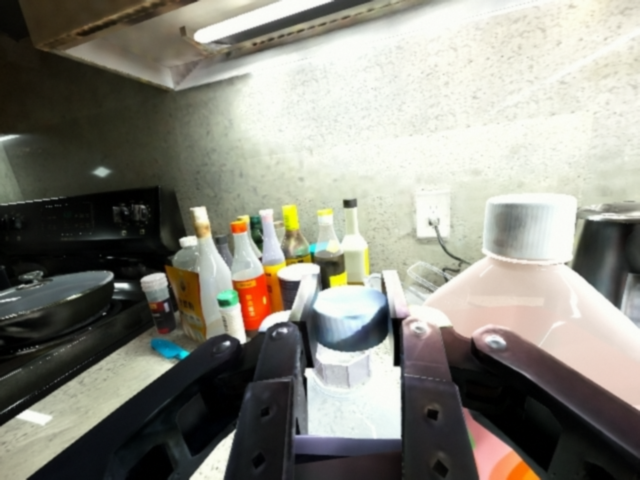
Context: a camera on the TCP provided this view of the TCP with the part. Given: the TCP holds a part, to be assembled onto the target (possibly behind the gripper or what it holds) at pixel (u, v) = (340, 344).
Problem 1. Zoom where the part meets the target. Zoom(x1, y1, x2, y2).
zoom(280, 280, 420, 420)
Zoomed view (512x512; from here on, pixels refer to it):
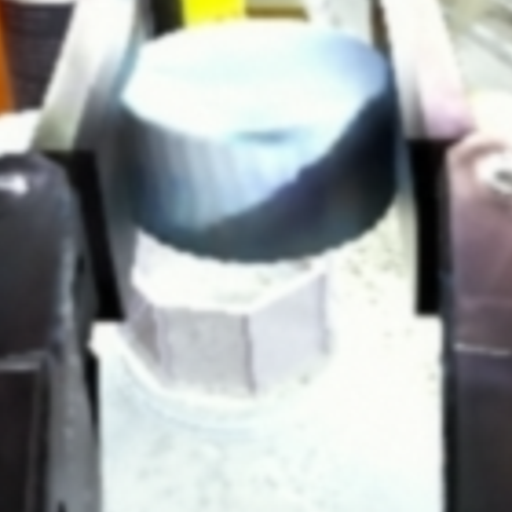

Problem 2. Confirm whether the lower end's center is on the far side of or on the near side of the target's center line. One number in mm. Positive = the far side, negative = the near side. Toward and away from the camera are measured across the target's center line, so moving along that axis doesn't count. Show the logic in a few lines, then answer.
Lower end at (256, 180), target at (221, 235)
Gap along the axis ≈ 6.9 mm
Pushed straight on, it lands at (260, 231)
Its miss has a component of 1.4 px to the far side
Scale that way ≈ 5.35 px/mm
Offset = 1.4 / 5.35 = 0.3 mm
Answer: 0.3

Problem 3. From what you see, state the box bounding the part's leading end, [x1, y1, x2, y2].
[120, 115, 398, 267]

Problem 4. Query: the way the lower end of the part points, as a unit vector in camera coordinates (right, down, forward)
[0.09, 0.98, 0.19]
